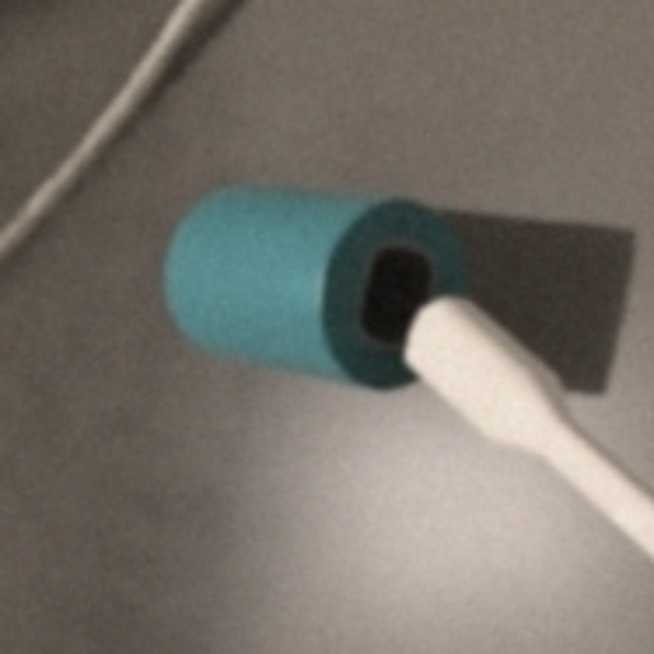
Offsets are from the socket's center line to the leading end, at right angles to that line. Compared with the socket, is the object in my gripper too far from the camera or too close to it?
It's too close to the camera.
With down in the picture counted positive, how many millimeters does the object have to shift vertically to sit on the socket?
-3.1 mm
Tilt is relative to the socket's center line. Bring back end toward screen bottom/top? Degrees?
Toward screen top, 24°
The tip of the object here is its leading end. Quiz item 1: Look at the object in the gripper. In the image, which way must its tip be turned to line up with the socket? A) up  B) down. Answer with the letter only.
B
